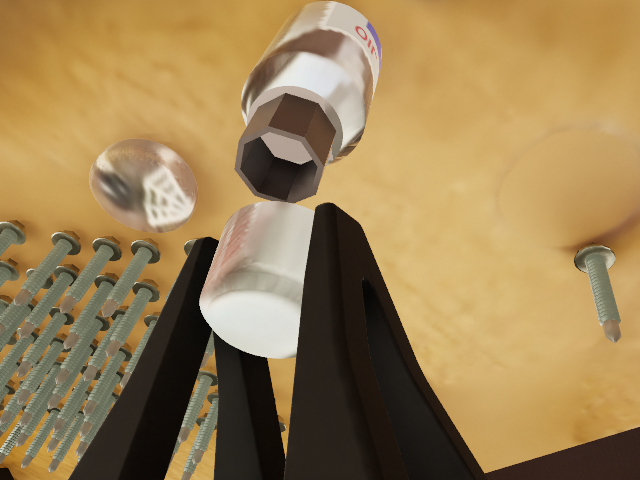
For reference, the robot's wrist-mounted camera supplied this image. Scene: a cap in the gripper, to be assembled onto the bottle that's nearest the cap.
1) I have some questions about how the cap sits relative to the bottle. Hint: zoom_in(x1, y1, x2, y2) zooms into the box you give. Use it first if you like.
zoom_in(150, 40, 450, 340)
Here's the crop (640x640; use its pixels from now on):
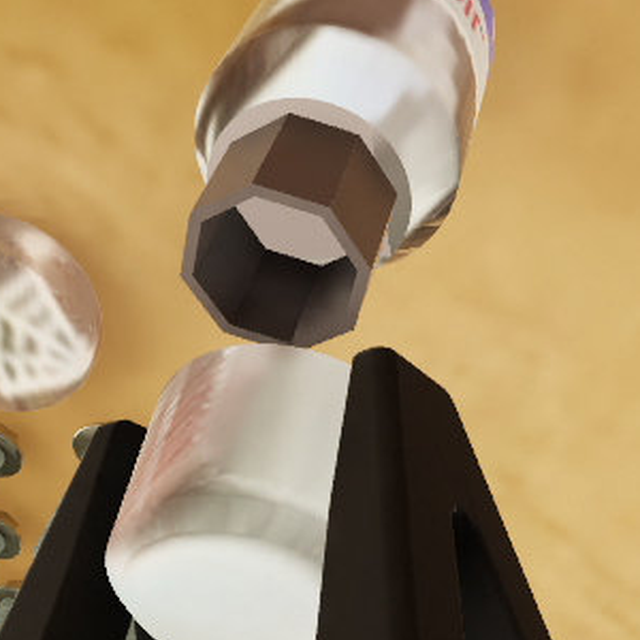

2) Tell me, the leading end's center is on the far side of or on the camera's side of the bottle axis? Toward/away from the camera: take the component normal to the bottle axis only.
Far side

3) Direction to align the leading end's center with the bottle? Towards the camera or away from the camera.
Towards

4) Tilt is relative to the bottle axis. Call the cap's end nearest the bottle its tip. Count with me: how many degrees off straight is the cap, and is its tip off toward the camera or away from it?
5 degrees, toward the camera.

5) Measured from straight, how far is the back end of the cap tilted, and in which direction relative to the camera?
5°, away from the camera

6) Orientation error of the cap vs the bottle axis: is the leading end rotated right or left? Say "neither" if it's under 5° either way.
neither

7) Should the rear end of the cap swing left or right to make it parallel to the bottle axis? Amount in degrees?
Left, 3°

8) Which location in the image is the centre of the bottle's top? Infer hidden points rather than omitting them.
x=273, y=273

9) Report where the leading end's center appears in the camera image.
x=289, y=442

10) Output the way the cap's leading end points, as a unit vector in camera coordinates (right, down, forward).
[0.16, -0.72, 0.68]

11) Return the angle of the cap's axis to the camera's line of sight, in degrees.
49°

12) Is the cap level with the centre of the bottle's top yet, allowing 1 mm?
No

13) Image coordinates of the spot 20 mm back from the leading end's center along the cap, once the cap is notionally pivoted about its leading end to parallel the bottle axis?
x=235, y=592

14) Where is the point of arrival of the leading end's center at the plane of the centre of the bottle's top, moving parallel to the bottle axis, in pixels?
x=331, y=327

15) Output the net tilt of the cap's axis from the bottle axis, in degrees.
6°
